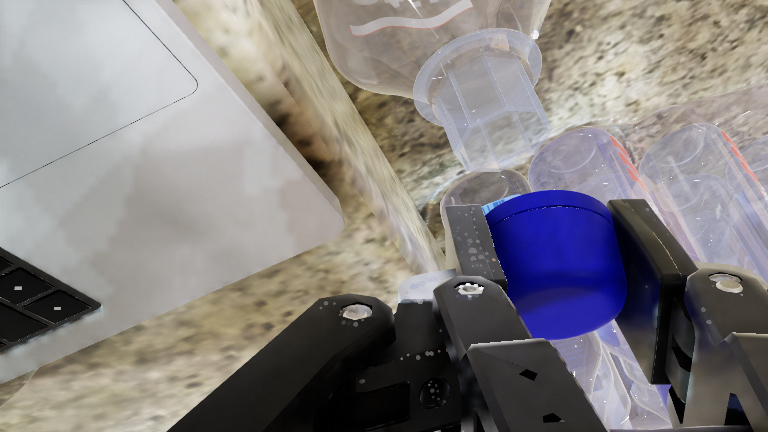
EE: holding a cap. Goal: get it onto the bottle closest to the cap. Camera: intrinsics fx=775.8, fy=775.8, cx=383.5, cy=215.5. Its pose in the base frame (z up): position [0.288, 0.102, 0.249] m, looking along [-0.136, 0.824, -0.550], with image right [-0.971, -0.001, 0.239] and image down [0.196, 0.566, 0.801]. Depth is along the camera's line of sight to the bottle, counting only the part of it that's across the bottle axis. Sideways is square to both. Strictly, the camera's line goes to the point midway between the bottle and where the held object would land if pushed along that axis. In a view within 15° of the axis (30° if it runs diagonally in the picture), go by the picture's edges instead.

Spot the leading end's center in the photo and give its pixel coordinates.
(542, 230)
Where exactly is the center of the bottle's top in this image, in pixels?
(503, 140)
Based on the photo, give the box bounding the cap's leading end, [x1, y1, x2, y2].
[474, 189, 611, 265]
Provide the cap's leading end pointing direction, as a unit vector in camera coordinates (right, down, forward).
[-0.02, -0.81, 0.58]
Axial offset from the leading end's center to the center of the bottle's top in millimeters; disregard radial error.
24.4 mm
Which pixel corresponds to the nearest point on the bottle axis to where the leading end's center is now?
(540, 226)
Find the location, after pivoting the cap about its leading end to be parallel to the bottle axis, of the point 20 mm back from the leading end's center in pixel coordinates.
(577, 310)
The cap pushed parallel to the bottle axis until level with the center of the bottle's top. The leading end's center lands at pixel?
(505, 145)
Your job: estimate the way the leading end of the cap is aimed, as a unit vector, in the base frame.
[-0.22, 0.02, -0.98]
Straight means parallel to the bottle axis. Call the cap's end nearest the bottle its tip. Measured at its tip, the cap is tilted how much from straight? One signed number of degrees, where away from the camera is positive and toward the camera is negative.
+6°
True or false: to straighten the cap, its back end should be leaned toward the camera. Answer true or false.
false
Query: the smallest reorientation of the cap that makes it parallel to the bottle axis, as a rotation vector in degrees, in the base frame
[-1, -13, 0]
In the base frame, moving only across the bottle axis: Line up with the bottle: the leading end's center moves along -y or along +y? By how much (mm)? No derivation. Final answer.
-y, 1.8 mm
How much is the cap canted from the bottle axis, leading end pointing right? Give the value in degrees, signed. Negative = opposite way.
11
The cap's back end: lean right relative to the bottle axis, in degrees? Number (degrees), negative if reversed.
-11
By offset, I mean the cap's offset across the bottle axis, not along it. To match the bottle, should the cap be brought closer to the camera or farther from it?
Closer
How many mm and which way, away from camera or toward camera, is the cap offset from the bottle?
2.0 mm away from the camera.
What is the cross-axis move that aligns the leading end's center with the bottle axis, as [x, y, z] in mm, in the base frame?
[0.8, -1.8, 0.0]
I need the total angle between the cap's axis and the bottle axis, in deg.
13 deg
